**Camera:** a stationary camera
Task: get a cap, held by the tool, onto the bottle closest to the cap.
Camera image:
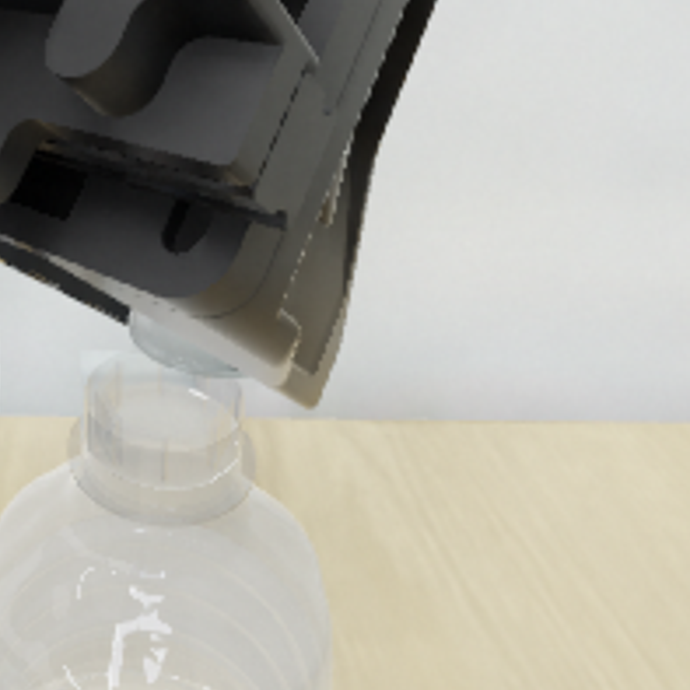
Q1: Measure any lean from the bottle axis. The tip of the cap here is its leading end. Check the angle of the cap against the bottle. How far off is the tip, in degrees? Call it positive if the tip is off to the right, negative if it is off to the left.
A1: +3°
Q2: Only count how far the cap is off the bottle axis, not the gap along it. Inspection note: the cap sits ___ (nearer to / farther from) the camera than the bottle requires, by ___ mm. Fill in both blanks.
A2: Farther from, 9.7 mm
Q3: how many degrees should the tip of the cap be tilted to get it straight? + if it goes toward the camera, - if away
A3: -3°
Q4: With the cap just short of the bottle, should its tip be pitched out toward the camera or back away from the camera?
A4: Back away from the camera
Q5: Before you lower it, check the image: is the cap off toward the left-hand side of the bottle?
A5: No
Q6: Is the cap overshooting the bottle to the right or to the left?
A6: right
